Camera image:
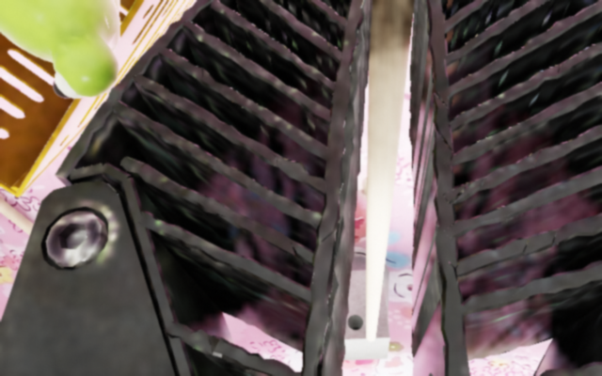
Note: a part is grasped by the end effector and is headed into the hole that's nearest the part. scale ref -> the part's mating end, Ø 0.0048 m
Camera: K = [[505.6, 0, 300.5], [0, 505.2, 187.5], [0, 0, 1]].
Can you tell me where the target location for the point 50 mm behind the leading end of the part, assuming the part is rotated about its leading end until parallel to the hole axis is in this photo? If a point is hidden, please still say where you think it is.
[371, 301]
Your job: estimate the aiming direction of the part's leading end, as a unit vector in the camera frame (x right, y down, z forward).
[0.10, 0.52, 0.85]
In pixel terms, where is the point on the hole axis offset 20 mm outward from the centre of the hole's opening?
[354, 309]
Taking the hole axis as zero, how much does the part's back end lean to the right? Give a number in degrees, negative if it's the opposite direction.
1
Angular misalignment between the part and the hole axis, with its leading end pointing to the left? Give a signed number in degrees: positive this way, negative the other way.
1
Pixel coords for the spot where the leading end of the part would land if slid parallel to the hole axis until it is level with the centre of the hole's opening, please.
[370, 339]
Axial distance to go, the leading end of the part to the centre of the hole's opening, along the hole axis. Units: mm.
3.2 mm
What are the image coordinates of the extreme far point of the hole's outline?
[355, 314]
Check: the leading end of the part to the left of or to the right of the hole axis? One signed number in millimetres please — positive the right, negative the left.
7.0
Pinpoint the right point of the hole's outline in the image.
[363, 322]
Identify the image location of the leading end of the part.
[370, 337]
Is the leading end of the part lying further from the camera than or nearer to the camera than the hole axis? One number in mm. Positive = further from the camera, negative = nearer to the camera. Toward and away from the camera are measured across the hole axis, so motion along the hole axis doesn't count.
-7.9
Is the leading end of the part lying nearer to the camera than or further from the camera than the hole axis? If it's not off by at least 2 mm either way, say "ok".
Nearer
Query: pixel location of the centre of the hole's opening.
[355, 322]
